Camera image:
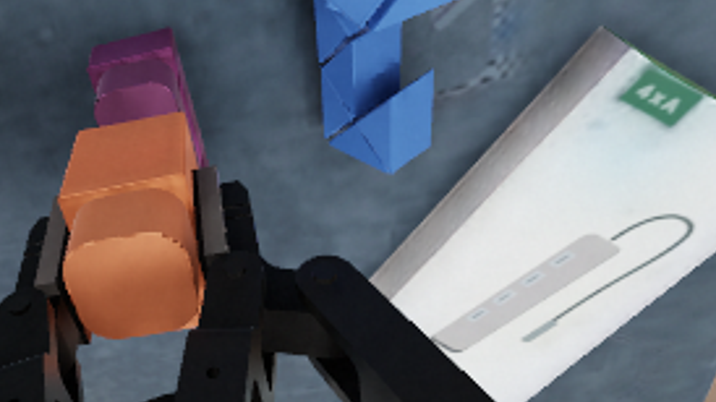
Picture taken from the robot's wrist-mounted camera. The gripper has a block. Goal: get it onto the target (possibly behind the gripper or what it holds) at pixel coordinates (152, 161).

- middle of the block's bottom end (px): (156, 214)
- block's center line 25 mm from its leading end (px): (154, 262)
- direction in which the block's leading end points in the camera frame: [-0.01, -0.53, 0.85]
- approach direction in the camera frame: [-0.03, -0.60, 0.80]
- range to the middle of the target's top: 23.9 cm
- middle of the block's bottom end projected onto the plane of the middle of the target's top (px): (157, 148)
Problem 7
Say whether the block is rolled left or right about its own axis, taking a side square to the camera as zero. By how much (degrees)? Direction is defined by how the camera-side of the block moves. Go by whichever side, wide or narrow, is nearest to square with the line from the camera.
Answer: left, 16.0 deg
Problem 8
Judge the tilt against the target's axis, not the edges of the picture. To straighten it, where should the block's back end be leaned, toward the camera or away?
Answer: It should be leaned away from the camera.
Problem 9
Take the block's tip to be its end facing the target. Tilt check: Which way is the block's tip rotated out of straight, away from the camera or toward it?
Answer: The tip is rotated 5.0° away from the camera.
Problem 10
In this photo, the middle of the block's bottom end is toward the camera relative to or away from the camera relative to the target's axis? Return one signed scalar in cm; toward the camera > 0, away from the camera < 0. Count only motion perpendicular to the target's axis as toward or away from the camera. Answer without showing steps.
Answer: +0.56
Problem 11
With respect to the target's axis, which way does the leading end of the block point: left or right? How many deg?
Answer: right, 1.1 deg
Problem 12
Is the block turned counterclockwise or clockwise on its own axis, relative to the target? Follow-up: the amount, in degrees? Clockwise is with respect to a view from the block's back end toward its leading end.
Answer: clockwise, 1.6 deg
